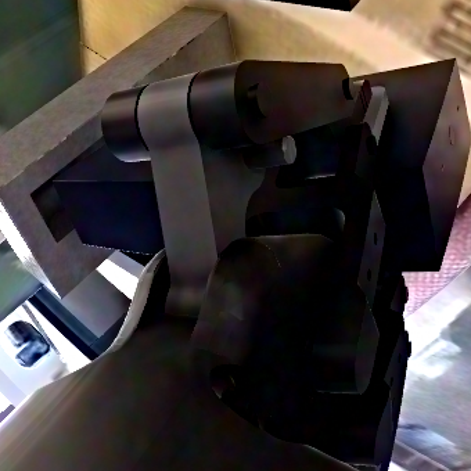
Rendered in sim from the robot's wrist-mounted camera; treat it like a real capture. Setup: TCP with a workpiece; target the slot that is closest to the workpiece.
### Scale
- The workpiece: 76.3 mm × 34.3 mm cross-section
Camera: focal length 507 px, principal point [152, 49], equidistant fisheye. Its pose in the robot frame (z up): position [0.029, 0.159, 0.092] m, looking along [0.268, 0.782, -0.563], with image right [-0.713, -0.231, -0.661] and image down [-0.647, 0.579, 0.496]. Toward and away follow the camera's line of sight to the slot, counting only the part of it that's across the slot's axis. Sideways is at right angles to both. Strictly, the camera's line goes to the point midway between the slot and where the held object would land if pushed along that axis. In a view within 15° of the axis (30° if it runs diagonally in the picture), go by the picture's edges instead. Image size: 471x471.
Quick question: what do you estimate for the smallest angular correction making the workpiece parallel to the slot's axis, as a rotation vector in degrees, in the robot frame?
[-6, 8, -17]

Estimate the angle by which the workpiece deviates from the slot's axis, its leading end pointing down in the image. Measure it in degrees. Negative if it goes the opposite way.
18

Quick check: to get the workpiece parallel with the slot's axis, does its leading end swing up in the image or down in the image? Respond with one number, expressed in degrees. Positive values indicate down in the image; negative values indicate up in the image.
-18

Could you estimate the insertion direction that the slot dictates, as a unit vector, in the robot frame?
[0.80, 0.61, 0.00]

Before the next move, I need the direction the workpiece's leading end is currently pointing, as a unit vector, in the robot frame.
[0.57, 0.81, 0.18]

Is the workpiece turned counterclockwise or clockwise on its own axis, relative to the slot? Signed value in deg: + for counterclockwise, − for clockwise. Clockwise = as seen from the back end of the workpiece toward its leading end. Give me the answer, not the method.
-10

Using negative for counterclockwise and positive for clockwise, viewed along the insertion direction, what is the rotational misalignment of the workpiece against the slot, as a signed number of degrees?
+10°

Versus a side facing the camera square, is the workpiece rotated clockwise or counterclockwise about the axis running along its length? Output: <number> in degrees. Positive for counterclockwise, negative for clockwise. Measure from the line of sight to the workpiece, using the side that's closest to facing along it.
29
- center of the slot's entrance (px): [100, 172]
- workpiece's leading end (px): [122, 172]
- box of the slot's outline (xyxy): [29, 103, 158, 243]
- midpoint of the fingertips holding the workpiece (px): [369, 162]
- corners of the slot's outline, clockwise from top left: [29, 194], [142, 103], [158, 154], [56, 243]
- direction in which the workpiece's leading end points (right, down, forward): [-0.71, 0.19, 0.68]
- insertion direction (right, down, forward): [-0.71, -0.16, 0.69]
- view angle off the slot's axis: 46°
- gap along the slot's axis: 15 mm
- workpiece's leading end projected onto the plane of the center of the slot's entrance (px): [102, 162]
